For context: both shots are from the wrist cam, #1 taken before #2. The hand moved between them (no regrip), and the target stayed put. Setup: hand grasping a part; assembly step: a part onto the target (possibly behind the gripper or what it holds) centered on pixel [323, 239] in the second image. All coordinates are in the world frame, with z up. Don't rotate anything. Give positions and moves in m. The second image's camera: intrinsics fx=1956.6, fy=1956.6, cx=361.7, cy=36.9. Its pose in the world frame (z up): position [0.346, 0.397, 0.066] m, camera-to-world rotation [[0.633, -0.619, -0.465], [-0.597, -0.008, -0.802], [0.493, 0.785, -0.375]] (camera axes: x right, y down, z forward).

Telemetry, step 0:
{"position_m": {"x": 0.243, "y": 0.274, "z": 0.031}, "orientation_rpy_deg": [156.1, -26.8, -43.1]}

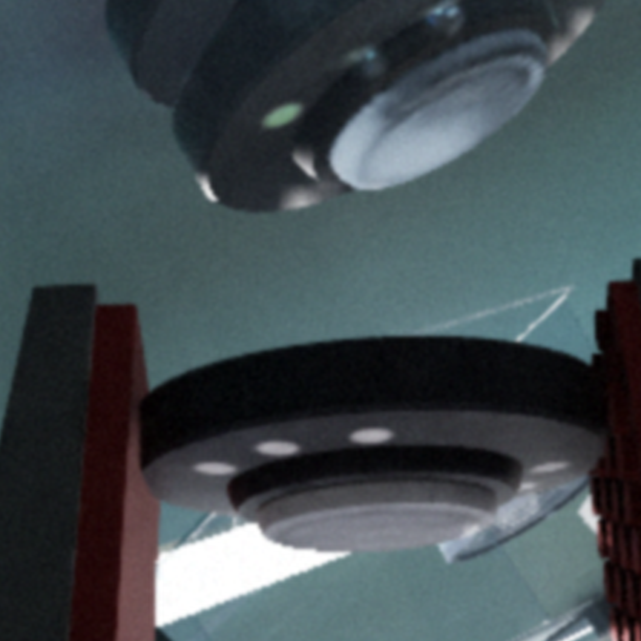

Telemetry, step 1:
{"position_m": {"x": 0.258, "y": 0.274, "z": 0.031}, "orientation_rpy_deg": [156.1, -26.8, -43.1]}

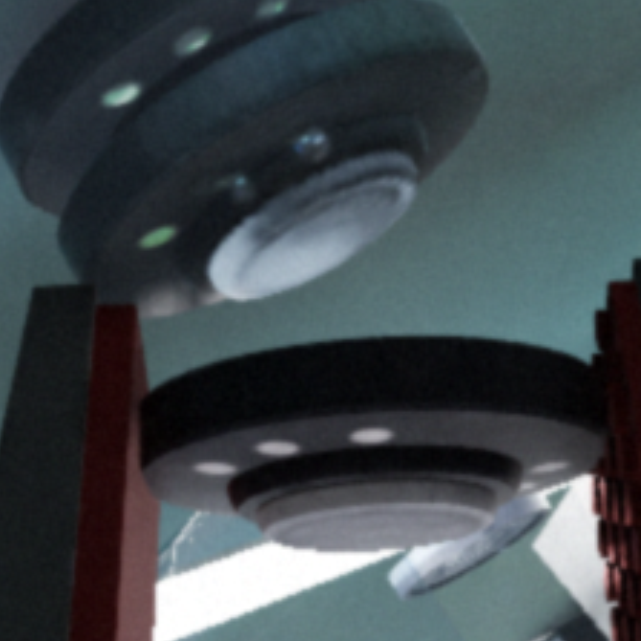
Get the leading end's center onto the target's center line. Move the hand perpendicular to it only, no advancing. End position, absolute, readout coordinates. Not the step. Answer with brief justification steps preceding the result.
Now at {"x": 0.258, "y": 0.274, "z": 0.031}
Move by {"x": 0.005, "y": 0.001, "z": 0.000}
x: 0.258 + 0.005 = 0.263
y: 0.274 + 0.001 = 0.275
z: 0.031 + 0.000 = 0.031
Final answer: {"x": 0.263, "y": 0.275, "z": 0.031}
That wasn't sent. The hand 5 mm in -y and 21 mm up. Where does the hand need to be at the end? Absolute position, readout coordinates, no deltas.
{"x": 0.258, "y": 0.269, "z": 0.052}
